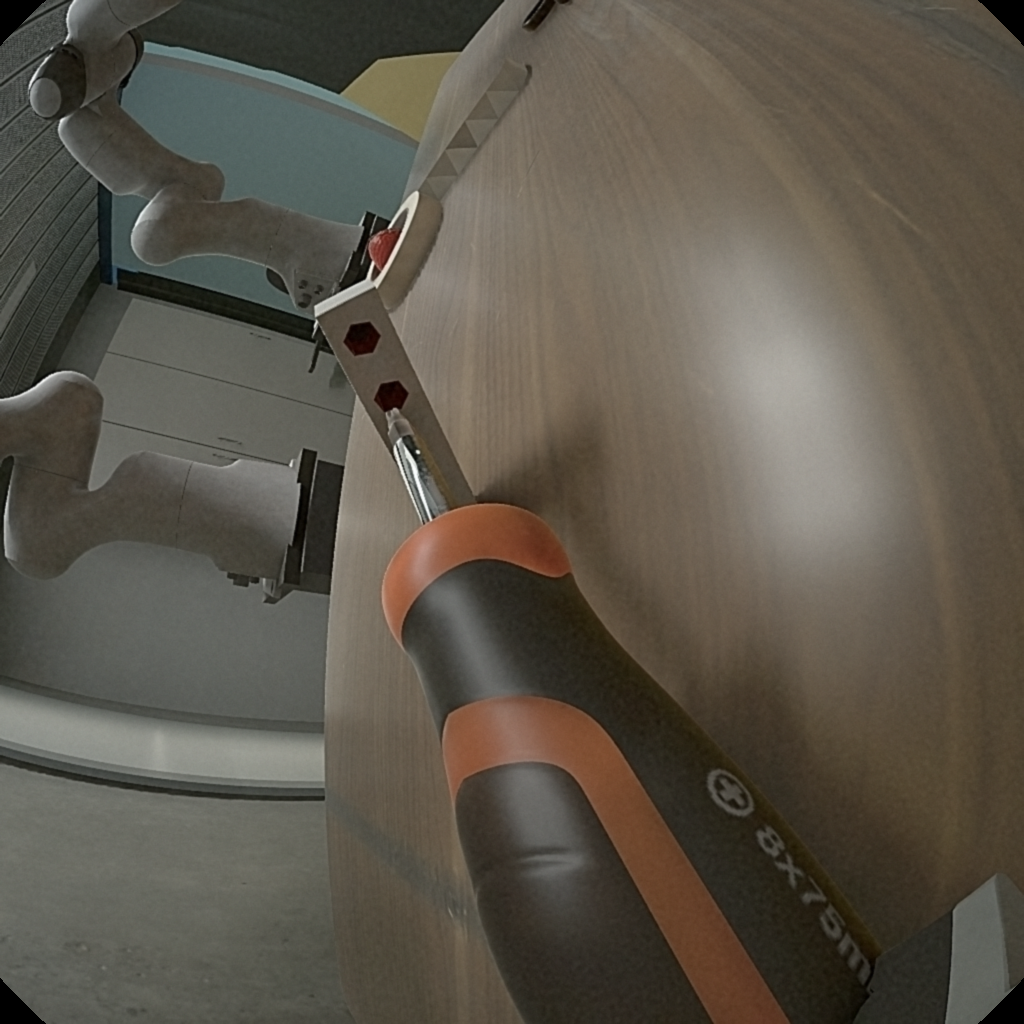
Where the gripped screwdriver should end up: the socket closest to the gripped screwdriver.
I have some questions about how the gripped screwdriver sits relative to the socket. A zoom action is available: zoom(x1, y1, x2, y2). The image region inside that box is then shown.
zoom(340, 360, 450, 470)
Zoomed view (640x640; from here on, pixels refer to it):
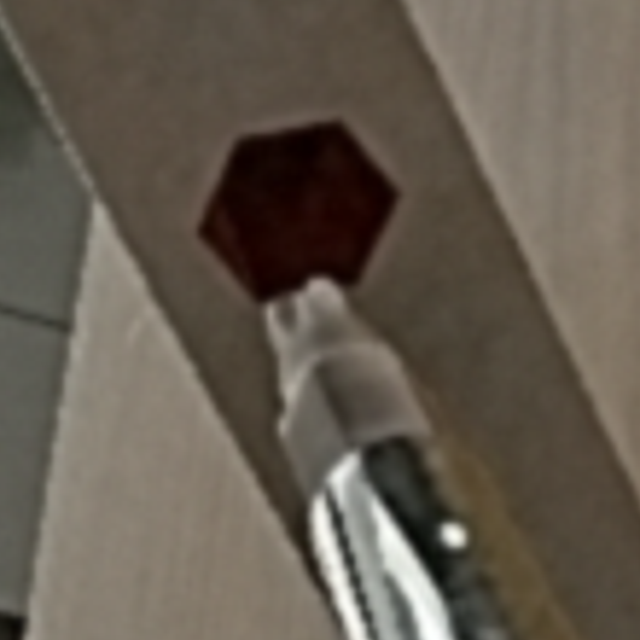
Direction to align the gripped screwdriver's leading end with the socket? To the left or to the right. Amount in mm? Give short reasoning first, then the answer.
Leading end at (304, 302), socket at (298, 212)
Gap along the axis ≈ 11.3 mm
Pushed straight in, it lands at (270, 226)
Its miss has a component of 31.6 px to the left
Scale that way ≈ 18.23 px/mm
Offset = 31.6 / 18.23 = 1.7 mm
=> Right, 1.7 mm
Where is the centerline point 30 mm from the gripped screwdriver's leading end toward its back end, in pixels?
(430, 574)
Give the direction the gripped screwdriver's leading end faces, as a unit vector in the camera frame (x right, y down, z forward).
[-0.39, -0.56, 0.74]
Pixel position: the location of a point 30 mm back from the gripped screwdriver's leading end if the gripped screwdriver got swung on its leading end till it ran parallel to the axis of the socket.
(425, 568)
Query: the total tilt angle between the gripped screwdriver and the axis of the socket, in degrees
1 deg
